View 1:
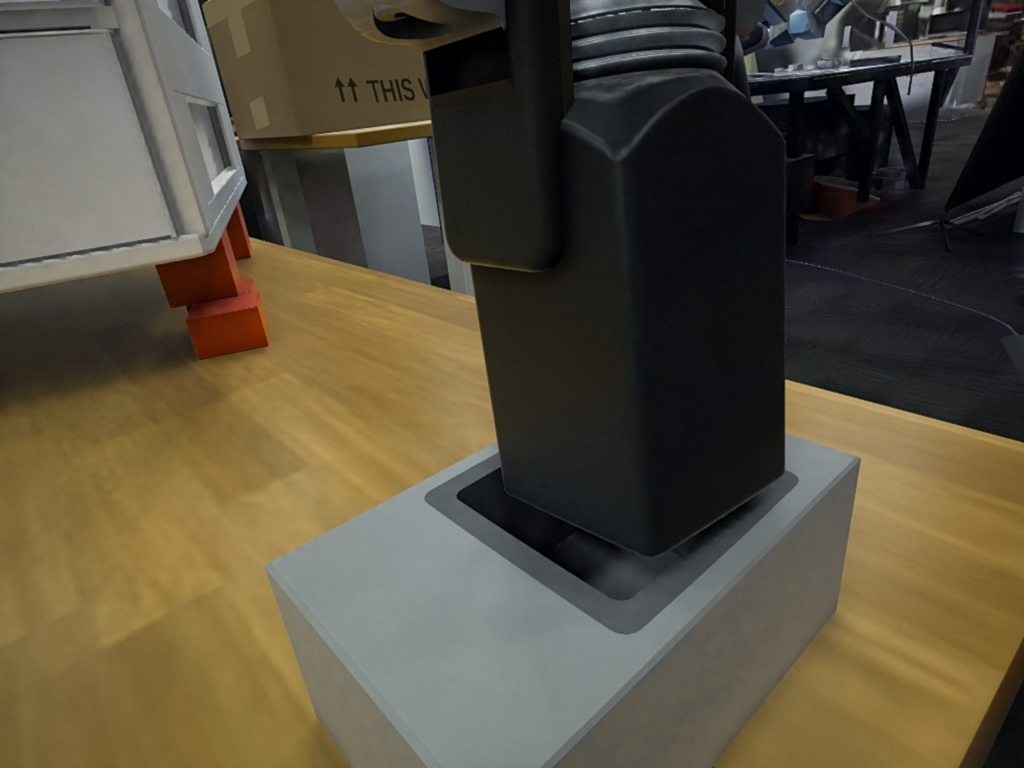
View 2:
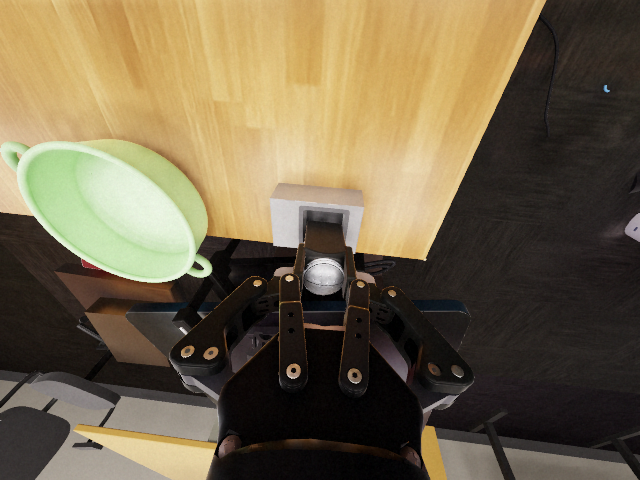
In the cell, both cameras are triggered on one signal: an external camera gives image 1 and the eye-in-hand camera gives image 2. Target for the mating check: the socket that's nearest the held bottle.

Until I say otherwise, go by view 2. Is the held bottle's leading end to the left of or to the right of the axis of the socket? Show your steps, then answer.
Leading end at (322, 236), socket at (322, 229)
Gap along the axis ≈ 3.5 mm
Pushed straight in, it lands at (322, 234)
Its miss has a component of 0.9 px right
Scale that way ≈ 1.02 px/mm
Offset = 0.9 / 1.02 = 0.9 mm
Answer: Right
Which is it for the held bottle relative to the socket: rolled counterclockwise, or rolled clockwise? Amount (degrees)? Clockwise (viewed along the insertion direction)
3° clockwise
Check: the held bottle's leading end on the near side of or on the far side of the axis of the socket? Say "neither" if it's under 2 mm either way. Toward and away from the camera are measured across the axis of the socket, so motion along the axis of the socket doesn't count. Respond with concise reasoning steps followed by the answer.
View 2: leading end at (322, 236), socket at (322, 229)
View 1: leading end at (640, 484), socket at (605, 487)
Let g be the gap along the axis, d the offset away from view 2's camera, and s the offset to the right in view 2
s ≈ 0.9 mm
In view 2 it looks 7.6 mm out along the axis: 0.56 g + 0.83 d = 7.6
In view 1 it looks 0.4 mm out along the axis: 0.82 g - 0.41 d + 0.41 s = 0.4
Solving: g = 3.5 mm, d = 6.8 mm
Answer: Far side
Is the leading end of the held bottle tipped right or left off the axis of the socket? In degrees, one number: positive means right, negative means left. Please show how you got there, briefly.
Leading end at (322, 236)
50 mm back along its center line: (323, 267)
If it were straight, that would be at (317, 273)
The difference has a component of 4.9 px right
At about 1.26 px/mm, that's 4.9 / 1.26 = 3.9 mm
Its tail end leans asin(3.9 / 50) = 4° that way, so its leading end points left
Answer: -4
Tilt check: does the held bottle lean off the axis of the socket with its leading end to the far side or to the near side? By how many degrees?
8° to the far side
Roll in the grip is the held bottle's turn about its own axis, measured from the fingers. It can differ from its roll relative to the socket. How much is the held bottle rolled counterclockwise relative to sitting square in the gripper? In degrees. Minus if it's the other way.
-2
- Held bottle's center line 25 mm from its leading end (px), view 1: (628, 335)
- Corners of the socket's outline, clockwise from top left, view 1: (449, 495), (595, 412), (770, 479), (622, 607)
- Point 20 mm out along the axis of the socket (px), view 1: (601, 383)
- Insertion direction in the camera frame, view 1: [0.10, 0.90, 0.42]
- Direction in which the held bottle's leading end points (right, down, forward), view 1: [0.13, 0.95, 0.27]
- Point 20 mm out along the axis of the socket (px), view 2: (320, 241)
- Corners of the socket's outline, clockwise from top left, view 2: (303, 209), (345, 213), (340, 246), (302, 242)
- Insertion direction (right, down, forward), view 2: [0.09, -0.60, 0.80]
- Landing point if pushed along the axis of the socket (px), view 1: (640, 501)
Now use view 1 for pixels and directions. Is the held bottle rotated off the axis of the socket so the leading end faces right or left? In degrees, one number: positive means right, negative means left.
3
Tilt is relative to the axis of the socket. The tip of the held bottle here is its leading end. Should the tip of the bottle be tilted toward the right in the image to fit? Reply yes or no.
no
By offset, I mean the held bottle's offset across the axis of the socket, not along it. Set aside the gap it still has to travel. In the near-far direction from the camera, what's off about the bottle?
It's too near the camera.
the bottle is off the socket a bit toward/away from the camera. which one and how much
toward, 4.0 mm
